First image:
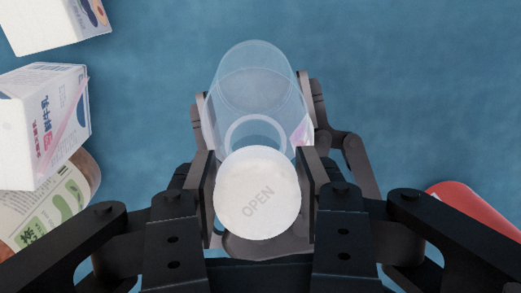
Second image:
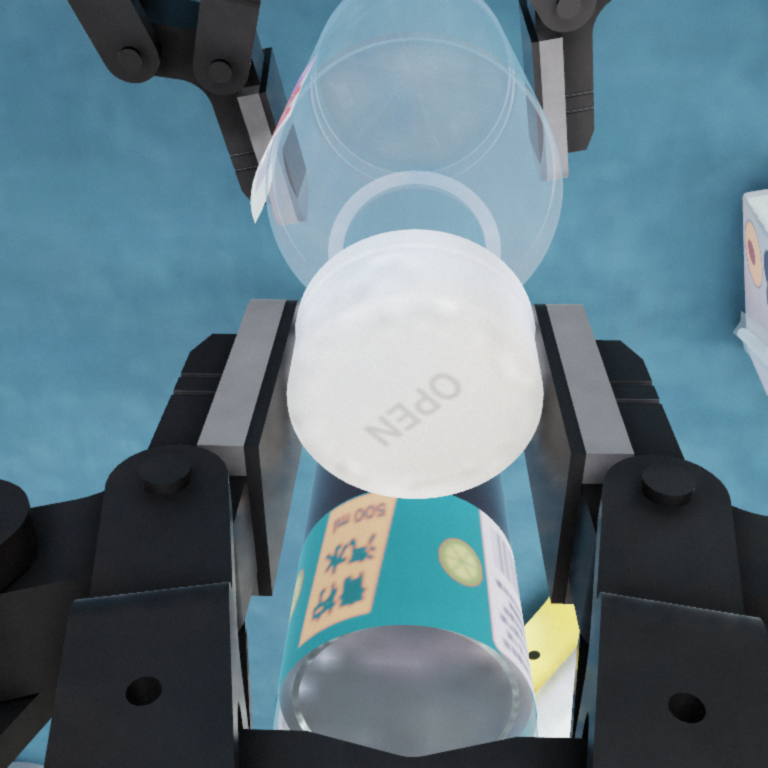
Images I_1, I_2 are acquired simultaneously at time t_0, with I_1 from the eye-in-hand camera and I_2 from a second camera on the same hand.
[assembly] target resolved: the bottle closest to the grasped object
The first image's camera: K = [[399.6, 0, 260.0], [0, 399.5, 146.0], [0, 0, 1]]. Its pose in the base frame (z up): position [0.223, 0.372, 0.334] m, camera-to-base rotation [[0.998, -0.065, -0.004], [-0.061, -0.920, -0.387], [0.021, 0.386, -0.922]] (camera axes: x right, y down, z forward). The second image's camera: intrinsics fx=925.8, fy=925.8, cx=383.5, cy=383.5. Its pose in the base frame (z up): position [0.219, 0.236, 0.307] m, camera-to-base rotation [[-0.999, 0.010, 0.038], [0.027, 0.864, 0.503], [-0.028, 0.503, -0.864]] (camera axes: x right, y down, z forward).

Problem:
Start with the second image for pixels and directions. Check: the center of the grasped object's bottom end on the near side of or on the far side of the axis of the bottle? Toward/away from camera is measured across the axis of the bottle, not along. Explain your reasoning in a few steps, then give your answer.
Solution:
The second image: leading end at (414, 335), bottle at (413, 257)
The first image: leading end at (256, 184), bottle at (255, 145)
Let g be the gap along the axis, d the offset away from the second image's camera, and s the offset to the right in the second image
s ≈ 0.1 mm
In the second image it looks 10.8 mm out along the axis: 0.38 g + 0.92 d = 10.8
In the first image it looks 16.0 mm out along the axis: 0.38 g - 0.92 d + 0.03 s = 16.0
Solving: g = 35.3 mm, d = -2.8 mm
So: near side

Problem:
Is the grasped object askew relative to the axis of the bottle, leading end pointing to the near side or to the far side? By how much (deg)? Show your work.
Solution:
If it were straight, the grasped object would be seen about 27° from end-on
It's seen about 34° from end-on
Its tail end leans 34 - 27 = 7° to the far side, so its leading end points to the near side
So: 7° to the near side

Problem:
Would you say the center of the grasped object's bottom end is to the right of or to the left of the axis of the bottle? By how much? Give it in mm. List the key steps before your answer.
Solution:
Leading end at (414, 335), bottle at (413, 257)
Gap along the axis ≈ 35.0 mm
Pushed straight on, it lands at (414, 242)
Its miss has a component of 0.7 px right
Scale that way ≈ 5.77 px/mm
Offset = 0.7 / 5.77 = 0.1 mm
So: 0.1 mm right
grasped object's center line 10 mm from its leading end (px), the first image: (257, 194)
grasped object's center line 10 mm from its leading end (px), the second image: (414, 377)
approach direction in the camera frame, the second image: [0.03, -0.50, 0.86]
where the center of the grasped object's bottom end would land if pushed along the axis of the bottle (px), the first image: (255, 150)
